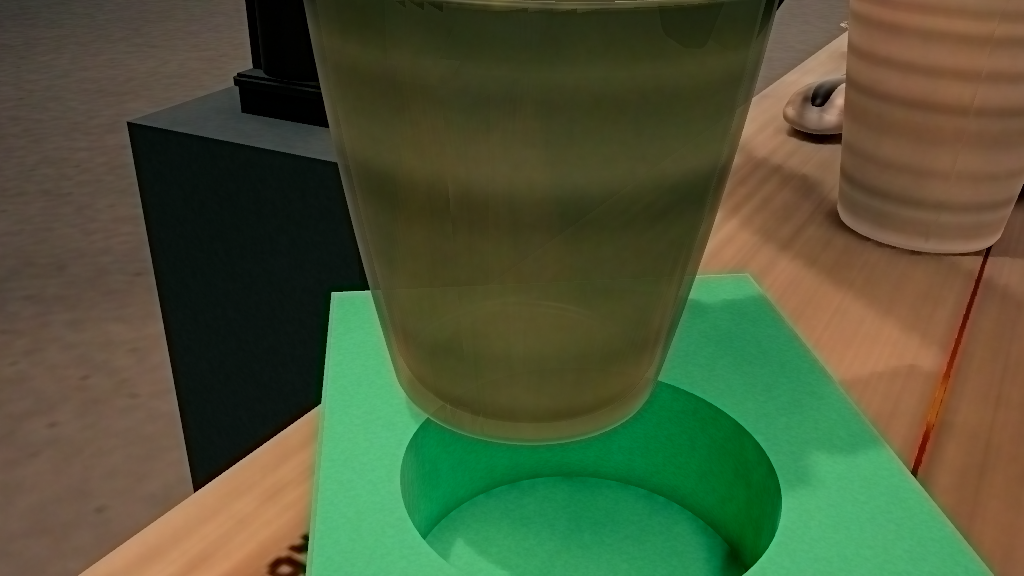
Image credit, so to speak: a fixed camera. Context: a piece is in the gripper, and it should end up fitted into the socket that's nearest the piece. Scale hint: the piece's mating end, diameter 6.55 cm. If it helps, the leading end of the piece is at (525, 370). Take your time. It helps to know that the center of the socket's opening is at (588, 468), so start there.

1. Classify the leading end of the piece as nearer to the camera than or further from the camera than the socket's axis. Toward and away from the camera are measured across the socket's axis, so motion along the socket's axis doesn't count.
further
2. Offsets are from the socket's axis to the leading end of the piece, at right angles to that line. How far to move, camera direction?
25.2 mm toward the camera.
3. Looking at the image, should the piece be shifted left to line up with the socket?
No
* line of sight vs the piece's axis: 57.2°
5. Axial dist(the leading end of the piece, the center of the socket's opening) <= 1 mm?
no
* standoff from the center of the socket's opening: 4.7 mm
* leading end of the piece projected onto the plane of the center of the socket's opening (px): (525, 389)
